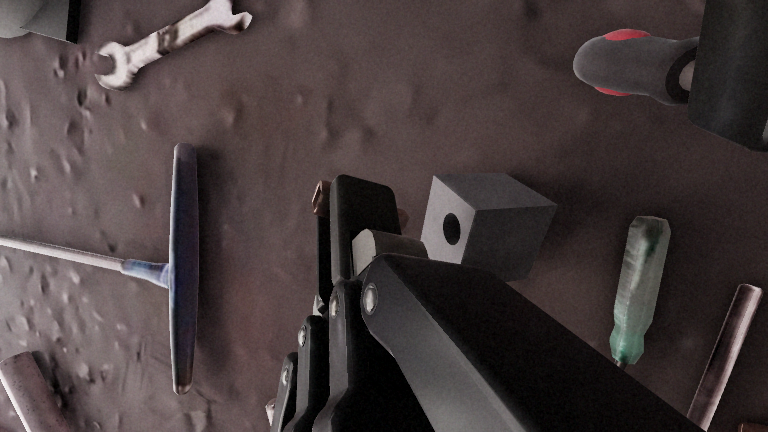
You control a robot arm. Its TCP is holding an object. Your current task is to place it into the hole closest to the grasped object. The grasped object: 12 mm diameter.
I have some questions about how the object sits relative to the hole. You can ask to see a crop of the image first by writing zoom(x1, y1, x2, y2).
zoom(290, 130, 510, 350)
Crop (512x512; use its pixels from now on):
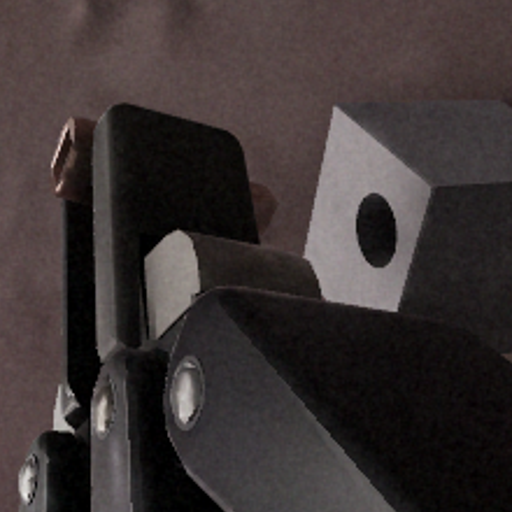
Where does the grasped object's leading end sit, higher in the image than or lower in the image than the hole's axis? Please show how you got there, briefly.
Leading end at [266, 210], hole at [375, 230]
Gap along the axis ≈ 21.4 mm
Pushed straight in, it lands at [381, 202]
Its miss has a component of 27.3 px up in the image
Scale that way ≈ 5.82 px/mm
Offset = 27.3 / 5.82 = 4.7 mm
Final answer: Higher
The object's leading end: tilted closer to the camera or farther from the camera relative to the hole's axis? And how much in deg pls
Farther, 6 degrees
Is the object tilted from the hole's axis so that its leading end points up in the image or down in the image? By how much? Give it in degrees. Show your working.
Leading end at [266, 210]
30 mm back along its center line: [88, 162]
If it were straight, that would be at [78, 224]
The difference has a component of 59.7 px up in the image
At about 6.86 px/mm, that's 59.7 / 6.86 = 8.7 mm
Its back end leans asin(8.7 / 30) = 17° that way, so its leading end points down in the image
Final answer: Down, 17 degrees
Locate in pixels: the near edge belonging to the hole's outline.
[396, 229]
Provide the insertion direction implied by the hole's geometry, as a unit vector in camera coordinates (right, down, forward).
[0.94, -0.06, 0.34]
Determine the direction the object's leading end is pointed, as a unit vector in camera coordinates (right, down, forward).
[0.88, 0.24, 0.41]
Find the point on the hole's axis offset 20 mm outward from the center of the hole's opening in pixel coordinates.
[270, 239]
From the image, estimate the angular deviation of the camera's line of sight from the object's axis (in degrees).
62 degrees
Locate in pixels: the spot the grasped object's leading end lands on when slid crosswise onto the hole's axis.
[262, 240]
